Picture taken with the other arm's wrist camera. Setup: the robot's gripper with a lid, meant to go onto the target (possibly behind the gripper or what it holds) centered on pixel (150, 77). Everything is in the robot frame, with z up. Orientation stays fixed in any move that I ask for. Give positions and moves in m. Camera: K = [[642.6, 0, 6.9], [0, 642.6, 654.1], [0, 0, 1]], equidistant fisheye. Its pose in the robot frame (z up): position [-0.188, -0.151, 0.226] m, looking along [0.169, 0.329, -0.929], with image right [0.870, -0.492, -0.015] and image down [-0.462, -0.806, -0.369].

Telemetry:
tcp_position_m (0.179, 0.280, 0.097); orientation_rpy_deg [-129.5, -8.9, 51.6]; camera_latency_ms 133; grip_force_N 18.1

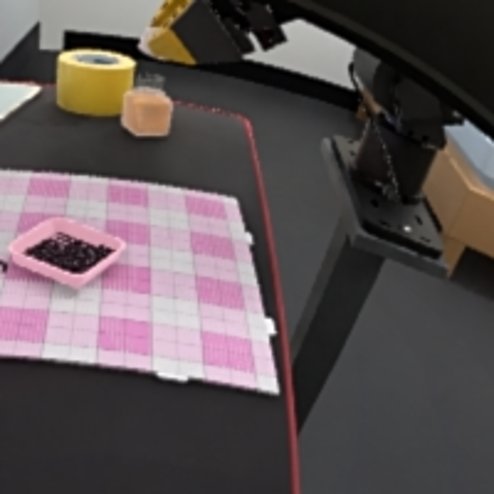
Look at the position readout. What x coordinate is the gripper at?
0.179 m
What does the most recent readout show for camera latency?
133 ms
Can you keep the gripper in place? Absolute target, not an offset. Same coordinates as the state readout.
(0.179, 0.280, 0.097)
